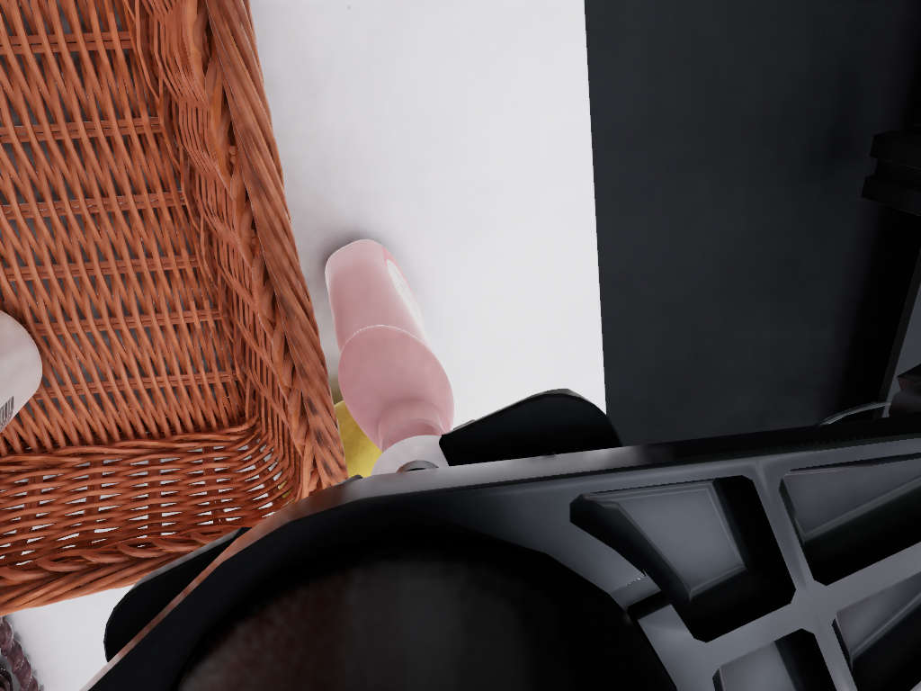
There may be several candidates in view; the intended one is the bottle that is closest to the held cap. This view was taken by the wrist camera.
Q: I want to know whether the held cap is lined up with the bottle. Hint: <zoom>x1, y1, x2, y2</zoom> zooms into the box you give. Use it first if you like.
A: <zoom>350, 360, 530, 540</zoom>
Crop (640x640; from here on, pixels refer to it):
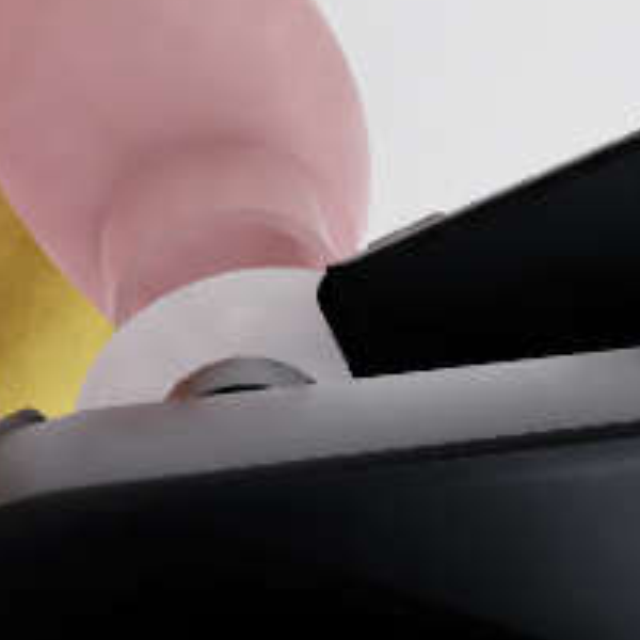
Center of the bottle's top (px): [228, 301]
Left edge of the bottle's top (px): [115, 333]
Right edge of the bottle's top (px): [340, 270]
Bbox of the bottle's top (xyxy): [114, 207, 340, 390]
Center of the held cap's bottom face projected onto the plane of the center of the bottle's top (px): [228, 295]
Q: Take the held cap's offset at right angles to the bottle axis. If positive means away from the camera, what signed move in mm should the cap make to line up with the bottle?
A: +0.6 mm
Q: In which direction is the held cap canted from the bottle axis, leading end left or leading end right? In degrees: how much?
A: Right, 3.0°
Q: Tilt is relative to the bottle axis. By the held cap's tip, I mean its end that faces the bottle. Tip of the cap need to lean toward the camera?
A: Yes
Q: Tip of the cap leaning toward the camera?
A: No
